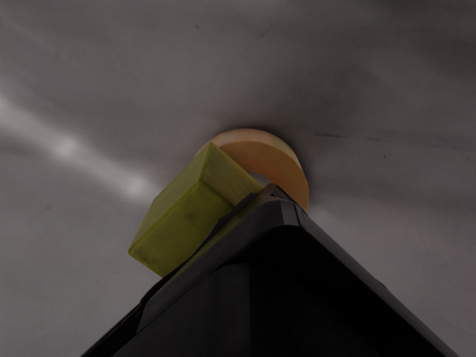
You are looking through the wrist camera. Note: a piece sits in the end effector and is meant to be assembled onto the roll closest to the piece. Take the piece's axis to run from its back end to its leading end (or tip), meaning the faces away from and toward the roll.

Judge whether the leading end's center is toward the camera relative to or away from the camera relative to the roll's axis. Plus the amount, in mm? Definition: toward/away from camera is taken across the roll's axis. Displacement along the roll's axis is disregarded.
2.8 mm toward

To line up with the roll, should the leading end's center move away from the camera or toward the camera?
away

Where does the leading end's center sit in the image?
(244, 224)

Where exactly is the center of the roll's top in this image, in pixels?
(246, 200)

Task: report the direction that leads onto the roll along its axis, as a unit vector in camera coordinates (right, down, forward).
[0.00, -0.44, 0.90]

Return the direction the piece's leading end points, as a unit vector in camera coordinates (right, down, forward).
[0.01, -0.42, 0.91]

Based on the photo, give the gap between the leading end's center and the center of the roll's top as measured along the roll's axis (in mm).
21.4

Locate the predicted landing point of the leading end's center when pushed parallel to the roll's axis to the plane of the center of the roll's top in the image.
(243, 194)
